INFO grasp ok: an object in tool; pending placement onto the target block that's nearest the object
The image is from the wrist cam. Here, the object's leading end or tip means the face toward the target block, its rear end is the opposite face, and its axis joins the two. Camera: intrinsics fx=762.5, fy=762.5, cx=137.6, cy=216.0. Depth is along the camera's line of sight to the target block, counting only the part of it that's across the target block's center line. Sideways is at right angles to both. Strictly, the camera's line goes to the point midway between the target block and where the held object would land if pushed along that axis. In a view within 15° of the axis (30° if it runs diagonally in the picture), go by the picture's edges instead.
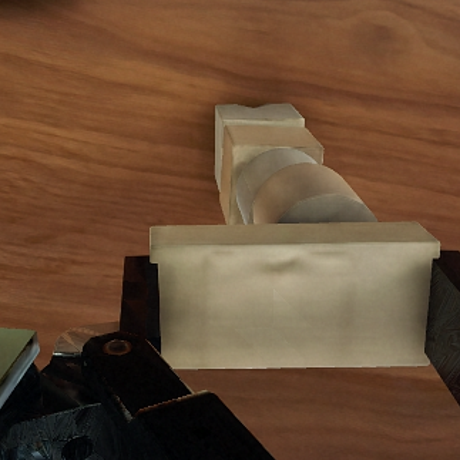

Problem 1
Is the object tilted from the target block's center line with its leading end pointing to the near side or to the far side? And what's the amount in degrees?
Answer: far side, 3.0°
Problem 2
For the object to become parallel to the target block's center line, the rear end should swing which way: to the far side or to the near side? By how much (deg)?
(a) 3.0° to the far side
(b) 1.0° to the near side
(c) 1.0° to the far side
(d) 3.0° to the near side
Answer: a
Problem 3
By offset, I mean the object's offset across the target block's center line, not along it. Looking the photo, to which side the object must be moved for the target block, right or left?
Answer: Right
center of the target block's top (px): (325, 250)
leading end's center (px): (281, 282)
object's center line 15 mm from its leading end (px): (292, 307)
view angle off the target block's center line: 25.1°
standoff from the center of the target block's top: 14.1 mm
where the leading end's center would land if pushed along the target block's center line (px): (271, 258)
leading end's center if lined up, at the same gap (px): (339, 272)
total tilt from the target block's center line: 3.2°
